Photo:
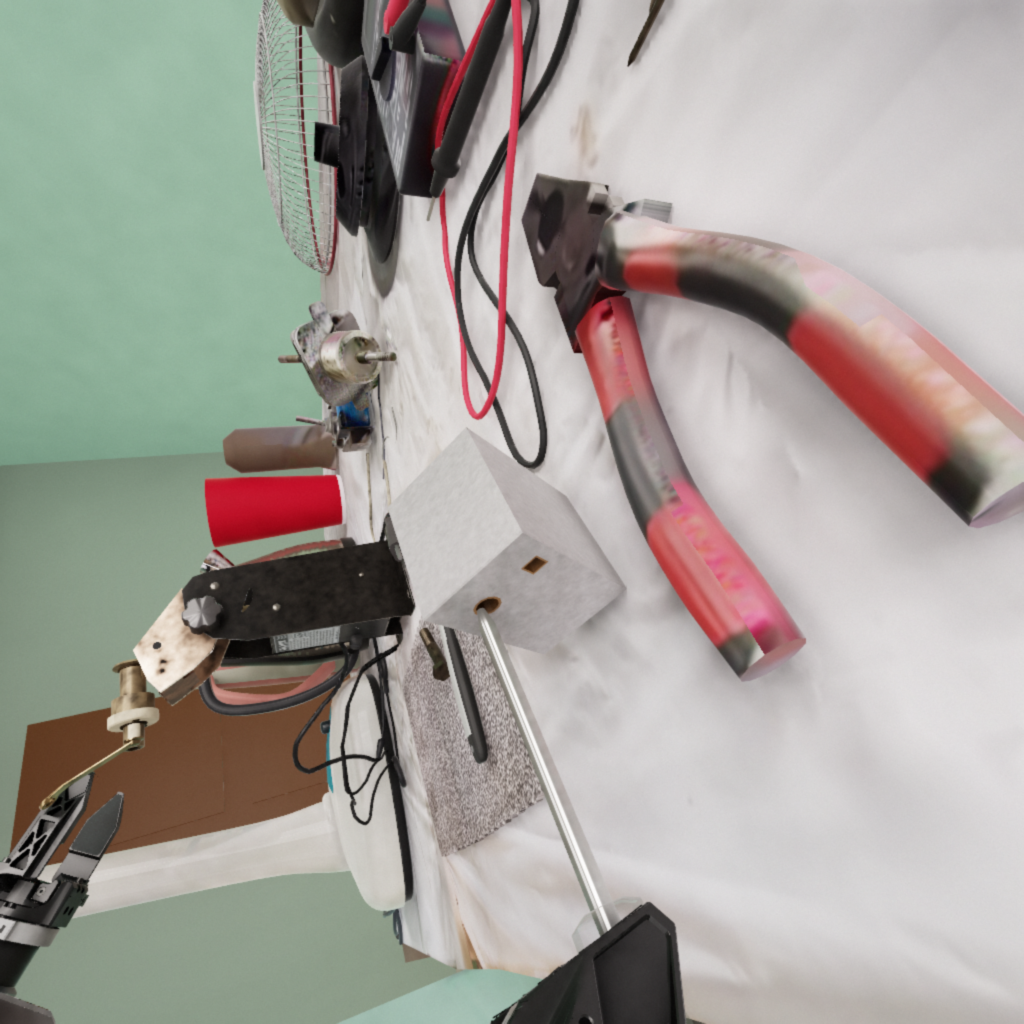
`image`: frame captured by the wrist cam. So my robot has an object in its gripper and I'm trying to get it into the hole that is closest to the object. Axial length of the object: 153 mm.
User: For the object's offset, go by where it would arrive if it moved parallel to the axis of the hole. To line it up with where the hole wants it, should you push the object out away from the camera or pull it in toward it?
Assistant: Push out
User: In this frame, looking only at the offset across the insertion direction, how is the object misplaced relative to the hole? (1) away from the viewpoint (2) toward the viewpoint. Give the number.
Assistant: 2
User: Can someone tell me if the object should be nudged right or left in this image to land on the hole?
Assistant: It should be nudged right.
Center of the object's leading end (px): x=480, y=610
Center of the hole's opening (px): x=487, y=606
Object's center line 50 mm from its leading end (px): x=550, y=781
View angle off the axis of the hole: 57.8 degrees
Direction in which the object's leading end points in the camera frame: [-0.36, -0.66, 0.66]
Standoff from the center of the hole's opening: 2.4 mm
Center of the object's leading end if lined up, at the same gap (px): x=490, y=612
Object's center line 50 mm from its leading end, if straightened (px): x=551, y=782
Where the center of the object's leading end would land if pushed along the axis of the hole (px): x=478, y=603
